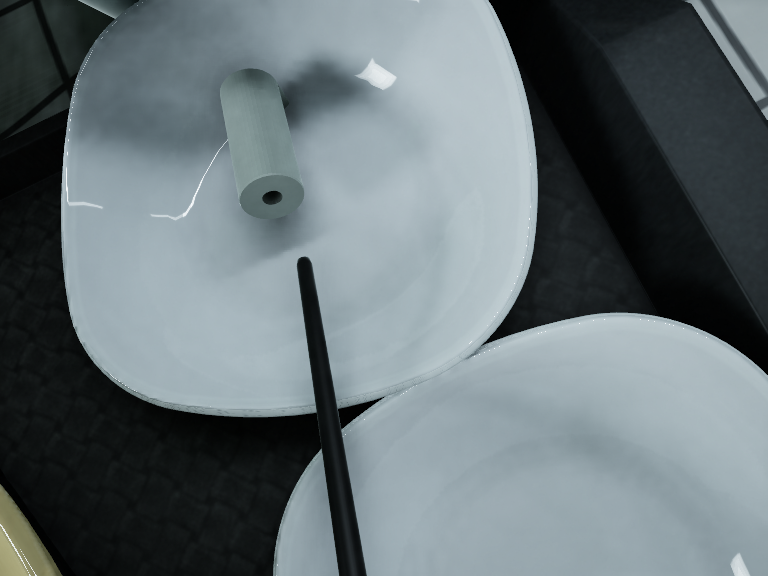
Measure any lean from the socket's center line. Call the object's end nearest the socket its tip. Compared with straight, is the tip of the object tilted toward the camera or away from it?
The tip is tilted 3° toward the camera.
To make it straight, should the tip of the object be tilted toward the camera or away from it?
The tip should be tilted 3° away from the camera.
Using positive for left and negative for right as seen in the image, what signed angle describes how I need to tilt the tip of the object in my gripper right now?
3°
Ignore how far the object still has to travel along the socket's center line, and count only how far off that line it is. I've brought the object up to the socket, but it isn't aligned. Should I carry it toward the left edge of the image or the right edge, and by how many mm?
The left edge, 4.2 mm
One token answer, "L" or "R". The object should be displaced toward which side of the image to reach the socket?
L
